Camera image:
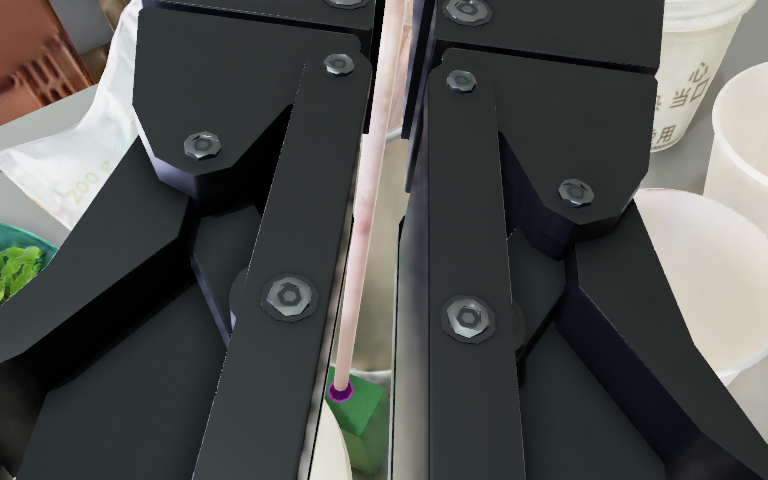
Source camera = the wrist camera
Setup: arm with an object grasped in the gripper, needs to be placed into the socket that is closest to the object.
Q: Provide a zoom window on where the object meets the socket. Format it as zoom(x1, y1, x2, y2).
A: zoom(290, 310, 390, 410)
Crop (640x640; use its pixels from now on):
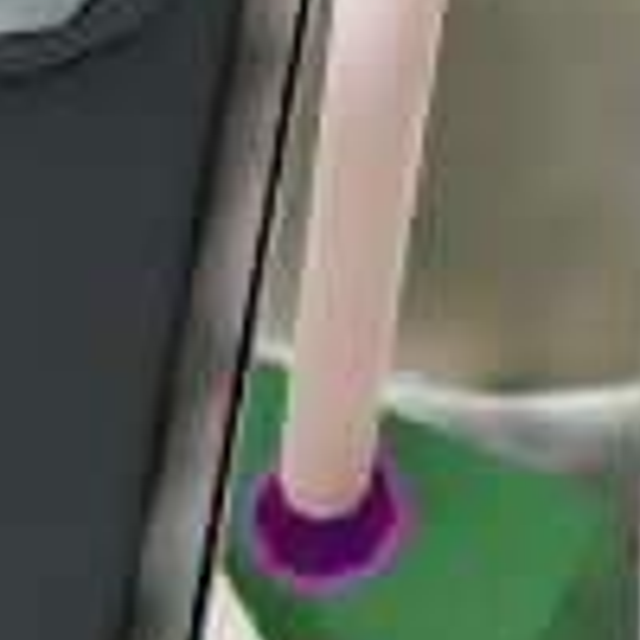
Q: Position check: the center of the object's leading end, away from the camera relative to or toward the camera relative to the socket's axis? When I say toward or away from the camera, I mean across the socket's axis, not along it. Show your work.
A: Lower end at (323, 481), socket at (324, 513)
Gap along the axis ≈ 1.5 mm
Pushed straight in, it lands at (327, 492)
Its miss has a component of 19.2 px away from the camera
Scale that way ≈ 14.01 px/mm
Offset = 19.2 / 14.01 = 1.4 mm
=> away
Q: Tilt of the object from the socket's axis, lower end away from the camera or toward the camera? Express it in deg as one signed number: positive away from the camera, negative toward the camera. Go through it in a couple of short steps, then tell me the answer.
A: Lower end at (323, 481)
50 mm back along its center line: (378, 80)
If it were straight, that would be at (179, 72)
The difference has a component of 64.0 px toward the camera
At about 15.19 px/mm, that's 64.0 / 15.19 = 4.2 mm
Its top leans asin(4.2 / 50) = 5° that way, so its lower end points away from the camera
=> 5
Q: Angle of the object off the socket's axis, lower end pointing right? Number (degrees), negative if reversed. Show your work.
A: Lower end at (323, 481)
50 mm back along its center line: (378, 80)
If it were straight, that would be at (179, 72)
The difference has a component of 184.5 px right
At about 18.15 px/mm, that's 184.5 / 18.15 = 10.2 mm
Its top leans asin(10.2 / 50) = 12° that way, so its lower end points left
=> -12
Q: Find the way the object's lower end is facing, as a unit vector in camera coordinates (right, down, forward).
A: [-0.11, 0.60, 0.79]
